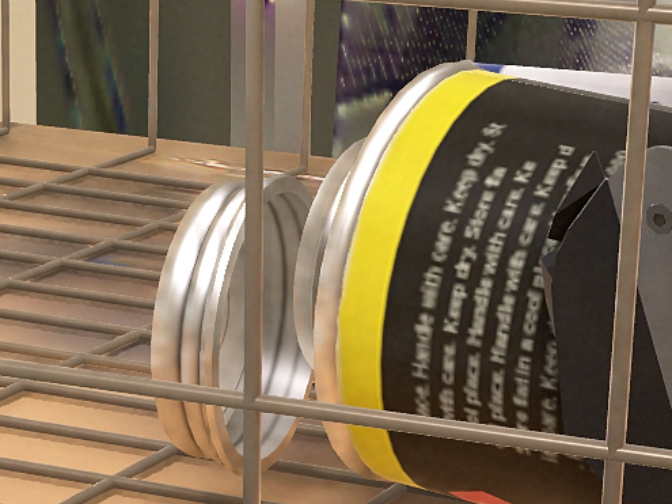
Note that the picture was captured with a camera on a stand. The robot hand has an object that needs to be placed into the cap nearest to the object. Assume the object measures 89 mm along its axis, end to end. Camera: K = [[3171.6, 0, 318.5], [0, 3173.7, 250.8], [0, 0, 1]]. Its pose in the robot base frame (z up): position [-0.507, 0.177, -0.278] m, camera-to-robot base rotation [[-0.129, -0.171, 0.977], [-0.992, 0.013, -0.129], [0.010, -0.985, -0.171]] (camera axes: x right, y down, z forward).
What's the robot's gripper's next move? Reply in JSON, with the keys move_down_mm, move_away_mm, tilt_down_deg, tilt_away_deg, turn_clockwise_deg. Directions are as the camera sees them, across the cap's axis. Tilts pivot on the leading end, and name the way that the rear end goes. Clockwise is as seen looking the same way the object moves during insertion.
{"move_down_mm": 12.9, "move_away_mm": -7.9, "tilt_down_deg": -5, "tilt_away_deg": 7, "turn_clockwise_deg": 0}
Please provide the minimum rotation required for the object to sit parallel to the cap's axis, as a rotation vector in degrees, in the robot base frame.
[-3, 1, 8]
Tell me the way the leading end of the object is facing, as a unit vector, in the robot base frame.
[0.59, 0.80, 0.11]
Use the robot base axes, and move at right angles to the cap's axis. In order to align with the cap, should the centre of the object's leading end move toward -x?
Yes
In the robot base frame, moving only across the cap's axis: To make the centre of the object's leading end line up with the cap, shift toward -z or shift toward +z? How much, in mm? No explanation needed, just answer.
10.9 mm -z
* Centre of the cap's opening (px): (272, 326)
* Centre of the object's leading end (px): (355, 256)
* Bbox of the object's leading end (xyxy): [293, 136, 413, 376]
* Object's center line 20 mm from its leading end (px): (465, 281)
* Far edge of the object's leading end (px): (407, 266)
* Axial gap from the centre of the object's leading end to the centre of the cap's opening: 9.7 mm
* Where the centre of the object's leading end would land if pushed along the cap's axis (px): (299, 249)
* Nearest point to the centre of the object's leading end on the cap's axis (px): (328, 334)
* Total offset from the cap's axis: 15.1 mm
